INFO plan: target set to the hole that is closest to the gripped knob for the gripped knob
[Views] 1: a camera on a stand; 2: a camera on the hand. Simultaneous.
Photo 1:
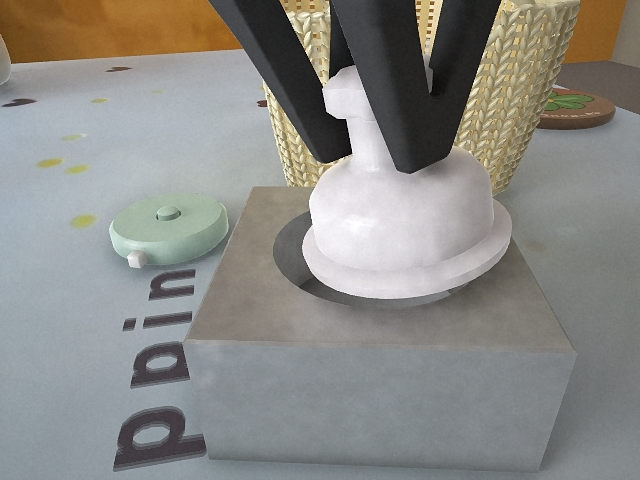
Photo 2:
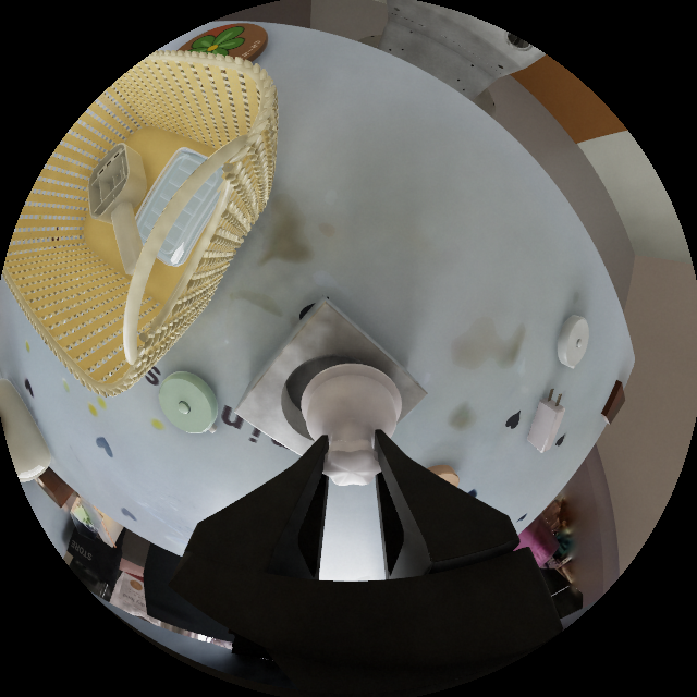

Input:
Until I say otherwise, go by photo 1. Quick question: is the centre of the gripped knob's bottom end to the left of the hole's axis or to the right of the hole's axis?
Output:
right

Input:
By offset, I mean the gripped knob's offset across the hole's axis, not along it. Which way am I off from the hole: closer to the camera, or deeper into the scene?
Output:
Closer to the camera.

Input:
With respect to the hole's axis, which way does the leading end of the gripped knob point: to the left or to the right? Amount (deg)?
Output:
right, 11°

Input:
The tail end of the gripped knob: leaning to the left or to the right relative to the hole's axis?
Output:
left
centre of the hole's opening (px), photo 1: (374, 243)
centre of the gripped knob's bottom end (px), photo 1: (403, 237)
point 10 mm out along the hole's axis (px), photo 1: (376, 212)
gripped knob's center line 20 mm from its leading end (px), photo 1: (393, 166)
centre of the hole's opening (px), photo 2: (332, 403)
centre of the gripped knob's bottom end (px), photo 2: (351, 406)
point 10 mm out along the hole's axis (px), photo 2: (334, 413)
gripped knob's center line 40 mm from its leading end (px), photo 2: (351, 465)
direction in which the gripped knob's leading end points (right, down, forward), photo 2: [0.01, -0.41, 0.91]
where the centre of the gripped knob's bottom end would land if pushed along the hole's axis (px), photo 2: (349, 401)
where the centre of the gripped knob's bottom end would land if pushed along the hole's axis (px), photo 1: (402, 256)
